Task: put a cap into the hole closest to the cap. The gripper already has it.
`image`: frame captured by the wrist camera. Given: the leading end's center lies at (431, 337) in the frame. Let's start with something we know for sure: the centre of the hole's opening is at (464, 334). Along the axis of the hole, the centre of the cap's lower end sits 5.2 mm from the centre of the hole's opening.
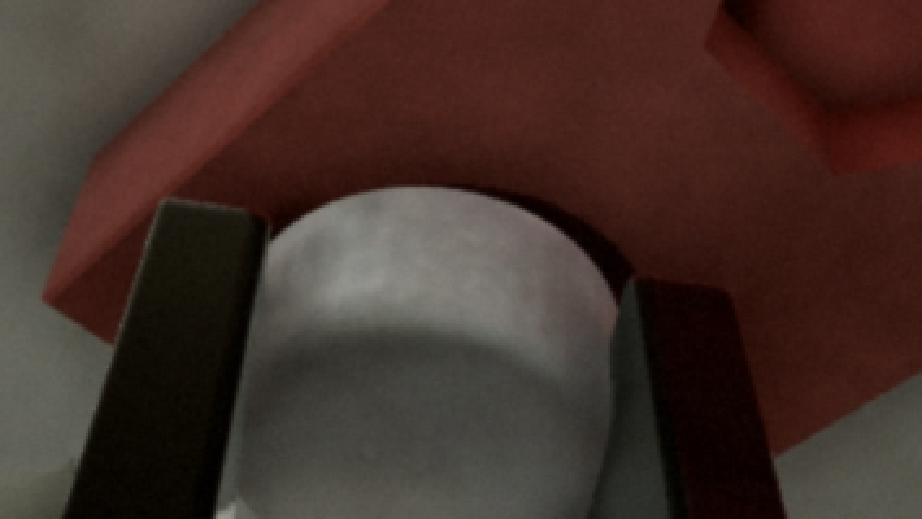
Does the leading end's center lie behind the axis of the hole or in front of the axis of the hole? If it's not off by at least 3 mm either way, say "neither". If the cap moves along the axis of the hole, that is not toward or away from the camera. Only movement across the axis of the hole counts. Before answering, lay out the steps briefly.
Leading end at (431, 337), hole at (464, 334)
Gap along the axis ≈ 5.2 mm
Pushed straight in, it lands at (436, 289)
Its miss has a component of 42.2 px toward the viewer
Scale that way ≈ 9.76 px/mm
Offset = 42.2 / 9.76 = 4.3 mm
Answer: in front
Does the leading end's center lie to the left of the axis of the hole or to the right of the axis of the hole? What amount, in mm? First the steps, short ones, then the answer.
Leading end at (431, 337), hole at (464, 334)
Gap along the axis ≈ 5.2 mm
Pushed straight in, it lands at (436, 289)
Its miss has a component of 31.7 px to the left
Scale that way ≈ 13.25 px/mm
Offset = 31.7 / 13.25 = 2.4 mm
Answer: left, 2.4 mm
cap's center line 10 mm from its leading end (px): (420, 436)
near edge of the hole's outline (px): (480, 185)
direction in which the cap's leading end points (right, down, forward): [0.01, -0.70, 0.72]
